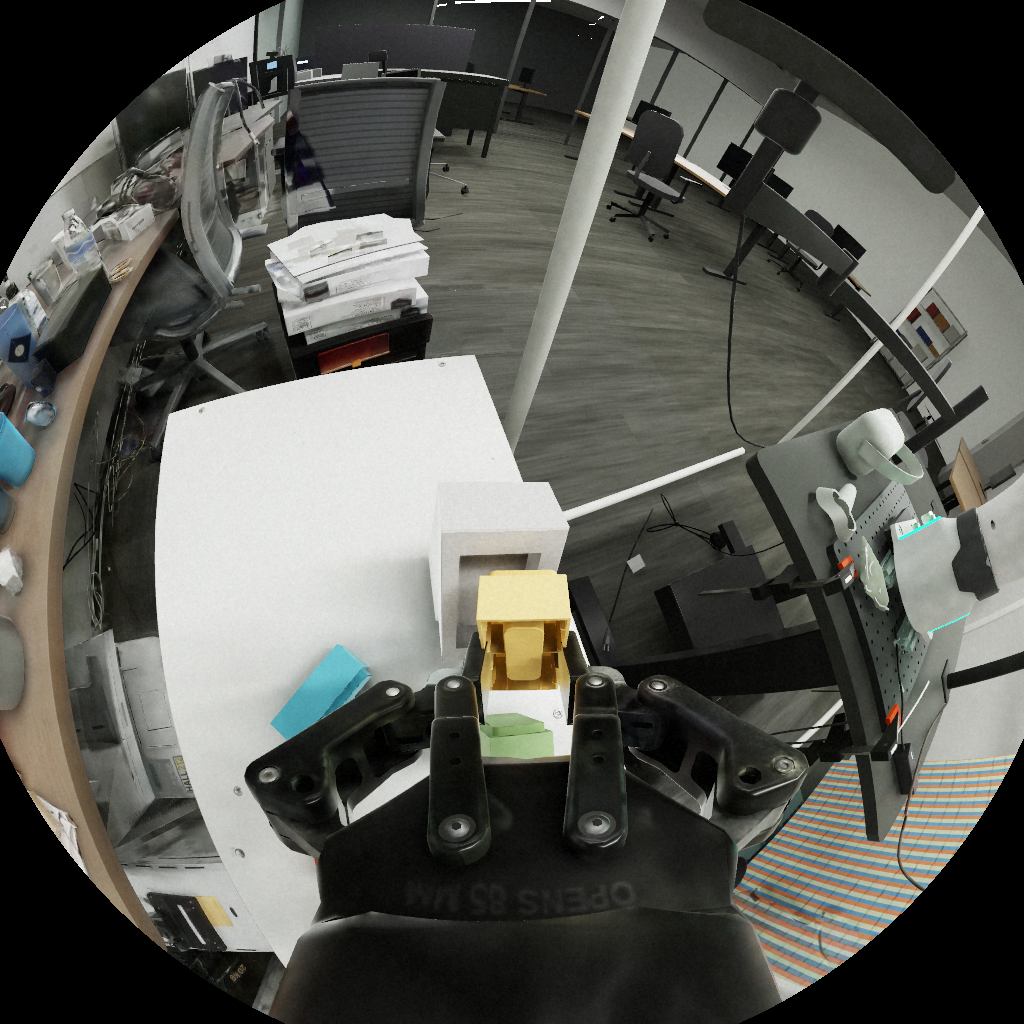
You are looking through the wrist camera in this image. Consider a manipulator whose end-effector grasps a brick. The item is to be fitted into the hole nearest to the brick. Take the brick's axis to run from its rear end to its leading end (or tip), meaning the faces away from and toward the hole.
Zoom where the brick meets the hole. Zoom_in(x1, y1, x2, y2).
zoom_in(420, 470, 660, 710)
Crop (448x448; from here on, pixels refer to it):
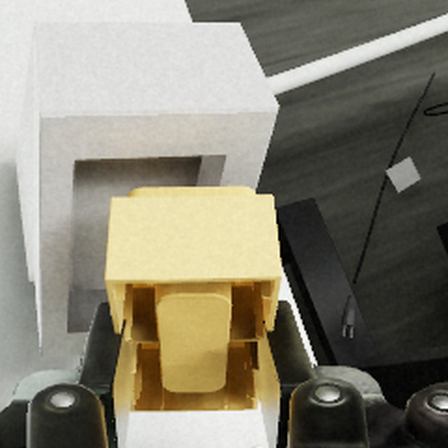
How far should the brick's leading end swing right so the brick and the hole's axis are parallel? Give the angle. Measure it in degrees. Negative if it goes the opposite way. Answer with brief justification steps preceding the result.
Leading end at (192, 266)
20 mm back along its center line: (193, 341)
If it were straight, that would be at (211, 337)
The difference has a component of 18.1 px left
At about 4.65 px/mm, that's 18.1 / 4.65 = 3.9 mm
Its rear end leans asin(3.9 / 20) = 11° that way, so its leading end points right
Answer: -11
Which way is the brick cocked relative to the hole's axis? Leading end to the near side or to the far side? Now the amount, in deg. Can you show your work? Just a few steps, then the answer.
Leading end at (192, 266)
20 mm back along its center line: (193, 341)
If it were straight, that would be at (211, 337)
The difference has a component of 2.0 px to the far side
At about 2.3 px/mm, that's 2.0 / 2.3 = 0.9 mm
Its rear end leans asin(0.9 / 20) = 3° that way, so its leading end points to the near side
Answer: 3° to the near side
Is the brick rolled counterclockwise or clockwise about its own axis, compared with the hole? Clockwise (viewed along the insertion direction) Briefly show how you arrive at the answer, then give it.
Across its leading end, its midline runs from (135, 266) to (249, 264)
Matched to the hole, that would run from (135, 261) to (248, 269)
So it's rolled about 9° counterclockwise
Answer: Counterclockwise
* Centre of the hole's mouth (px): (137, 255)
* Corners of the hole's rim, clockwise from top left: (74, 159), (227, 154), (185, 325), (67, 333)
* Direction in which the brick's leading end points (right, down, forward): [0.00, -0.66, 0.75]
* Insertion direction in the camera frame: [-0.18, -0.60, 0.78]
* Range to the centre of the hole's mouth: 17.2 cm
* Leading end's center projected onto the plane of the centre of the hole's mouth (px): (186, 245)
